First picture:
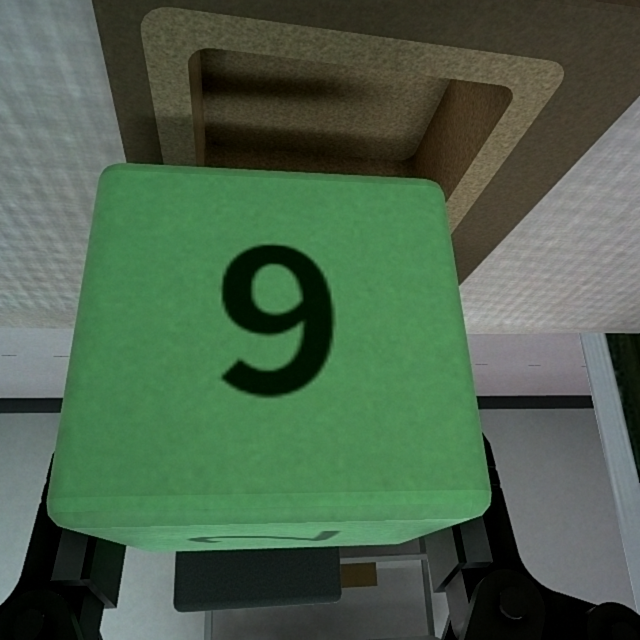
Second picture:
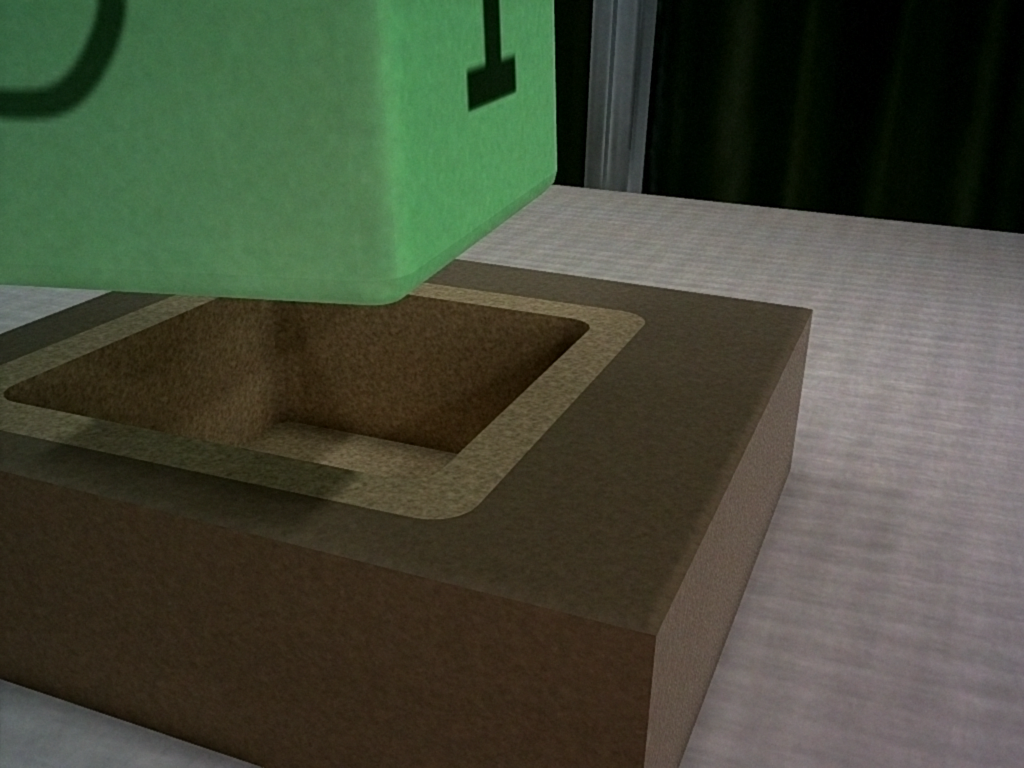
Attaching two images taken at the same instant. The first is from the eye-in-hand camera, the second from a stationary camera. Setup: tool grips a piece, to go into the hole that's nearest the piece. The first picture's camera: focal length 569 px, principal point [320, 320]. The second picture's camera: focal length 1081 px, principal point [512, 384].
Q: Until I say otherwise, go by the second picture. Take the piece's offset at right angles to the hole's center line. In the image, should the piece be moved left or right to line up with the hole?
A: Right
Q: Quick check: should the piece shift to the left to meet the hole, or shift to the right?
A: It should shift to the right.
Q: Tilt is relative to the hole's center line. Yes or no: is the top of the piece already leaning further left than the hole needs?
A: yes
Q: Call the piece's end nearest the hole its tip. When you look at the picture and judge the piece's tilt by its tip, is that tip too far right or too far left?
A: The tip is too far right.
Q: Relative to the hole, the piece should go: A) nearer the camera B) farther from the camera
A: B
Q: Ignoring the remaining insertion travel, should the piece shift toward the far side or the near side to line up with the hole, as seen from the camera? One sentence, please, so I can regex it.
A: It should shift toward the far side.
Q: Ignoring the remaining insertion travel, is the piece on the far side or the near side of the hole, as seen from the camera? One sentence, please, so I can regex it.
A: It is on the near side.
